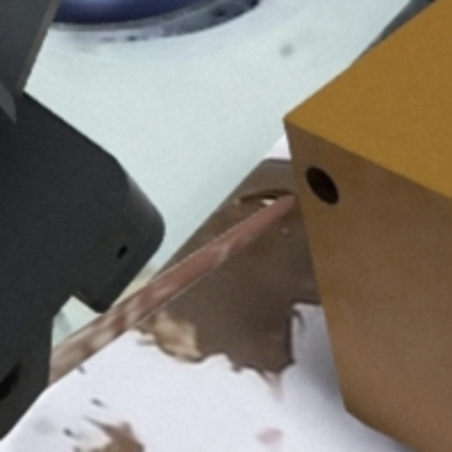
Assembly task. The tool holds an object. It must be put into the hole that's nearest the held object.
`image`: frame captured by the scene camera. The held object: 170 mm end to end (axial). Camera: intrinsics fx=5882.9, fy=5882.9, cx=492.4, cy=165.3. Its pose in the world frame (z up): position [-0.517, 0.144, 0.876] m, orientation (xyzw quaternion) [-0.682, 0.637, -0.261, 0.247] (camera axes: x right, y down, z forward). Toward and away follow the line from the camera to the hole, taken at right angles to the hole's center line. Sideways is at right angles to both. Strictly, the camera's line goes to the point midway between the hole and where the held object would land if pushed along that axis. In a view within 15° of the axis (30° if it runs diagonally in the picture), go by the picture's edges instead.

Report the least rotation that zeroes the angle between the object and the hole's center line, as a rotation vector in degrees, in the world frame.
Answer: [-3, -3, 0]
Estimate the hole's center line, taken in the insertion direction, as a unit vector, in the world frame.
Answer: [0.77, -0.64, 0.00]
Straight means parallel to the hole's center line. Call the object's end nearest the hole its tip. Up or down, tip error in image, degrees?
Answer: Down 2°
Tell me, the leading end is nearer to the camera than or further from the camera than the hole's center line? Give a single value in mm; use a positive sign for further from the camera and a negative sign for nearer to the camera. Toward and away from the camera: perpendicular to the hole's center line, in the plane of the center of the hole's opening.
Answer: 4.9
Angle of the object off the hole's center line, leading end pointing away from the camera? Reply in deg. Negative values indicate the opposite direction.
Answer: 3
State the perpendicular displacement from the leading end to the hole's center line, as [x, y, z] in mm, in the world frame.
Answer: [-2.3, -2.8, 3.5]
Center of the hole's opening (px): (322, 185)
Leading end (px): (293, 198)
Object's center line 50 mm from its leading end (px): (101, 331)
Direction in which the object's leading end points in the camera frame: [0.67, -0.48, 0.57]
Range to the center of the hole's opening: 108.6 cm
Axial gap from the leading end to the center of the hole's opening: 3.7 mm
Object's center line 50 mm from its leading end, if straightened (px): (101, 345)
